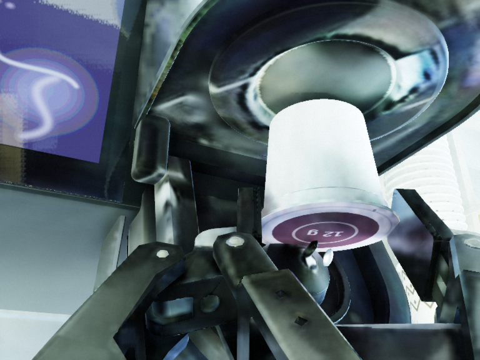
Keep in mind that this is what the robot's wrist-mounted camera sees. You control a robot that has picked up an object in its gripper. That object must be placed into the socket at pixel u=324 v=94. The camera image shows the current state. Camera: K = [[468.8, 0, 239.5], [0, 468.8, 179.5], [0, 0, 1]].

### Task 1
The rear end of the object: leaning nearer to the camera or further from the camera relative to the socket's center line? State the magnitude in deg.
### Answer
Further, 1°
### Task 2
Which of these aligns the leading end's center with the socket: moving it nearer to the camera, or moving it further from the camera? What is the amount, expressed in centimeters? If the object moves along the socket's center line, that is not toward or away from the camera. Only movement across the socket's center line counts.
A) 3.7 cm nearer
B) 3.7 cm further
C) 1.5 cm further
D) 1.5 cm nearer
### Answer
D
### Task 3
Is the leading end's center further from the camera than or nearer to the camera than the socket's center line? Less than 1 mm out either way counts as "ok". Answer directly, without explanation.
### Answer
Further
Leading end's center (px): (316, 125)
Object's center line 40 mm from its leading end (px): (324, 220)
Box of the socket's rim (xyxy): [250, 41, 402, 134]
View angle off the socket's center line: 53°
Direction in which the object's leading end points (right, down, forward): [0.00, -0.90, 0.44]
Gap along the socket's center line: 0.3 cm
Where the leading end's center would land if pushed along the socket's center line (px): (315, 119)
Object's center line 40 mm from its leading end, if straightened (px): (324, 219)
